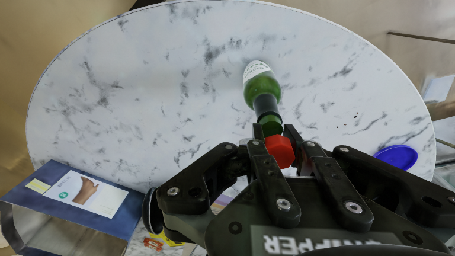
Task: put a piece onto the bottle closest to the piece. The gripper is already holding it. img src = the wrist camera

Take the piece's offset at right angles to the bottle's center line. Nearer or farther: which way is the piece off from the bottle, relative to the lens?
Farther
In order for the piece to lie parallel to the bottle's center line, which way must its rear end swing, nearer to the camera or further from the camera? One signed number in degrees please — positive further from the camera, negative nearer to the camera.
+5
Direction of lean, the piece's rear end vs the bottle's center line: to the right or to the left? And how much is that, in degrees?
2 deg right
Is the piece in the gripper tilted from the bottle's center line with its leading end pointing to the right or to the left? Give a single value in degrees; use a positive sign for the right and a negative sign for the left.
-2
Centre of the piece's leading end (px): (275, 147)
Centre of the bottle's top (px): (271, 130)
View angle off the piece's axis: 34 deg
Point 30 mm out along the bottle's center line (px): (276, 153)
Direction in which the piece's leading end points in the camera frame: [0.07, -0.45, 0.89]
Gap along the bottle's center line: 21.0 mm
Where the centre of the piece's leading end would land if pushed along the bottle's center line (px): (272, 132)
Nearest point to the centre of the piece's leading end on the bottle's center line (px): (274, 145)
